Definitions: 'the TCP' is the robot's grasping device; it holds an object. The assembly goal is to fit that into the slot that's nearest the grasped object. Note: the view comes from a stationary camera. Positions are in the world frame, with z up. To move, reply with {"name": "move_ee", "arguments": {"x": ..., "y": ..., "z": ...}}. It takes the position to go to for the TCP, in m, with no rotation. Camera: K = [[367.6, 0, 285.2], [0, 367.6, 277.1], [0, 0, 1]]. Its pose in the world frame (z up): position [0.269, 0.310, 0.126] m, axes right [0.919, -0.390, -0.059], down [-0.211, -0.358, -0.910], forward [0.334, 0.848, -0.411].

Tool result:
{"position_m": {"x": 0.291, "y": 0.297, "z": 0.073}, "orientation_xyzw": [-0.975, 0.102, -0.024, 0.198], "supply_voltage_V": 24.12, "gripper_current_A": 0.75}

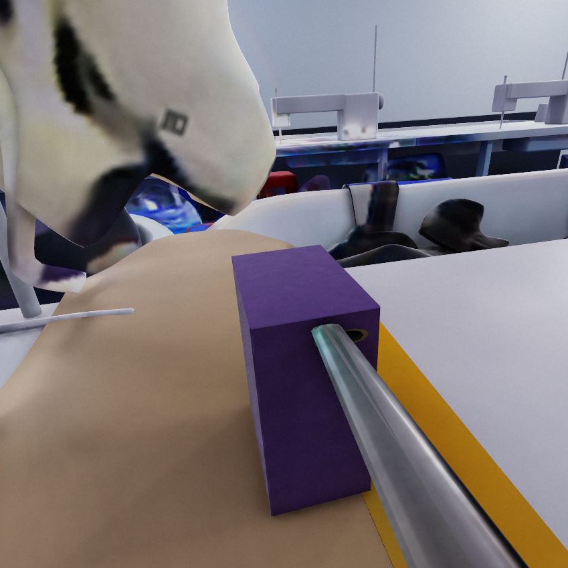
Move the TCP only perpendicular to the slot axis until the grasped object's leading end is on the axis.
{"name": "move_ee", "arguments": {"x": 0.296, "y": 0.296, "z": 0.067}}
